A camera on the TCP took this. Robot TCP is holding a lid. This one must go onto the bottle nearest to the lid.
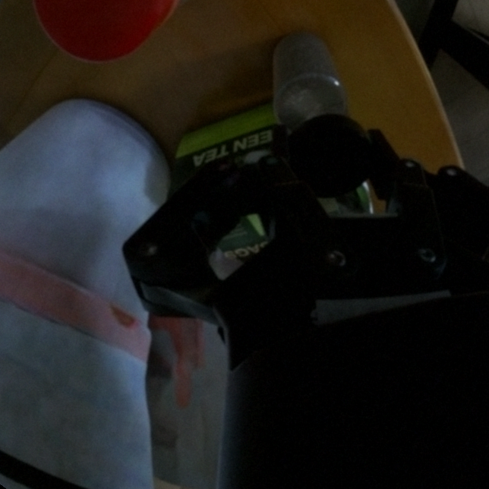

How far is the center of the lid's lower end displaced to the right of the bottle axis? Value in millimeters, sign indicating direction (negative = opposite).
+3.7
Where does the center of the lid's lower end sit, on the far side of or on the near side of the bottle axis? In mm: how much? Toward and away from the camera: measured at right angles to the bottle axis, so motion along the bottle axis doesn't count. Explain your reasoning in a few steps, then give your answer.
Leading end at [327, 151], bottle at [311, 109]
Gap along the axis ≈ 24.5 mm
Pushed straight on, it lands at [321, 124]
Its miss has a component of 16.9 px to the far side
Scale that way ≈ 1.45 px/mm
Offset = 16.9 / 1.45 = 11.7 mm
So: Far side, 11.7 mm
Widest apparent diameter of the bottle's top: 65 px
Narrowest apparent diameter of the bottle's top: 55 px
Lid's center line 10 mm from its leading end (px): [330, 163]
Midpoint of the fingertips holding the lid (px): [325, 143]
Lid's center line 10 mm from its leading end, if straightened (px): [330, 164]
